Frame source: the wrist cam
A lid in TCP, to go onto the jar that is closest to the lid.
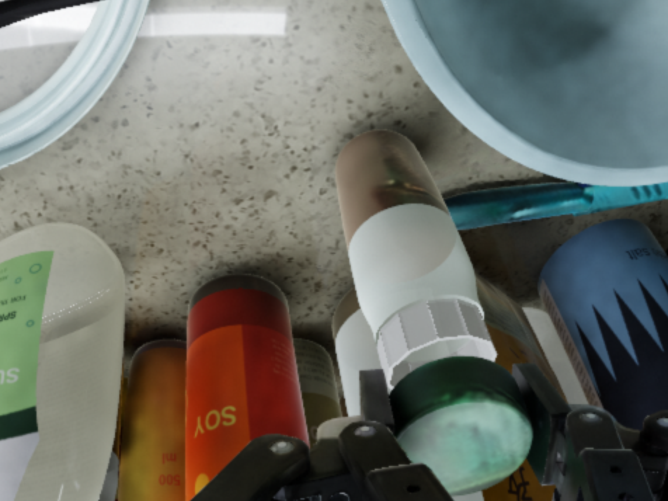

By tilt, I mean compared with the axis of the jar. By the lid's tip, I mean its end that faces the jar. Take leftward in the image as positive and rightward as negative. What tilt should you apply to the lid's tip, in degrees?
3°
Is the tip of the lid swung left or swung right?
It's swung right.
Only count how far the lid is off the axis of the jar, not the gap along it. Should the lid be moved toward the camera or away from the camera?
away from the camera
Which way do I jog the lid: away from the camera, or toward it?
away
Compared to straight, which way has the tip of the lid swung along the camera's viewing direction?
Away from the camera
